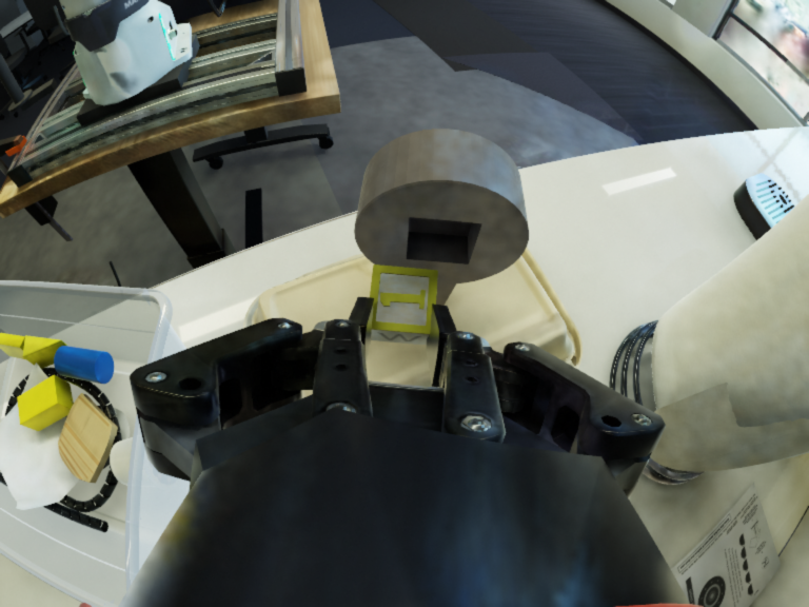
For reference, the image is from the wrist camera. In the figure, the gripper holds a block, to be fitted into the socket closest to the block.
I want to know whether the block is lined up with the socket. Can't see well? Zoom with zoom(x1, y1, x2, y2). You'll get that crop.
zoom(290, 180, 500, 390)
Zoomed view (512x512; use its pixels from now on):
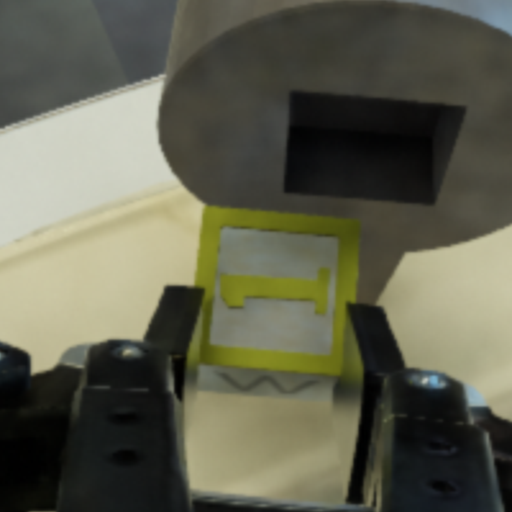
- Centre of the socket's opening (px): (369, 152)
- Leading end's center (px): (279, 239)
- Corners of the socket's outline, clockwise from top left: (290, 90), (467, 106), (434, 205), (283, 193)
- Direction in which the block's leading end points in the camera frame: [0.08, -0.96, 0.26]
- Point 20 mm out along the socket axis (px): (366, 243)
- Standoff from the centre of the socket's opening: 11.8 mm
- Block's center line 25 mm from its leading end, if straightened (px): (270, 356)
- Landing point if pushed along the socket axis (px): (282, 189)
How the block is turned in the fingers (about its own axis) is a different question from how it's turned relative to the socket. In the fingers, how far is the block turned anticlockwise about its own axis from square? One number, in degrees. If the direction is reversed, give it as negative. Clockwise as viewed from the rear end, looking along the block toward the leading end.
+2
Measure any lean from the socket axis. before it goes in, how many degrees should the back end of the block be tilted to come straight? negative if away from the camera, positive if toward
+11°
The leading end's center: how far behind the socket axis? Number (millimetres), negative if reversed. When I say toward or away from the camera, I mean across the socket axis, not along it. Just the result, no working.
+14.6
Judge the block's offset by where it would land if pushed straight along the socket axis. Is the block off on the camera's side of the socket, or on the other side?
the other side
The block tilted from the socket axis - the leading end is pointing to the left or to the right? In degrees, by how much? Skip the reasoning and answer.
Right, 1 degree
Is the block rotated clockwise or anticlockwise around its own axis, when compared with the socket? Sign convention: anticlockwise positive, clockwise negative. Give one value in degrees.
-1
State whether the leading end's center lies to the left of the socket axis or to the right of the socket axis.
Left
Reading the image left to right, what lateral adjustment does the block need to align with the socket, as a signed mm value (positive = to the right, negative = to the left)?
+16.6 mm
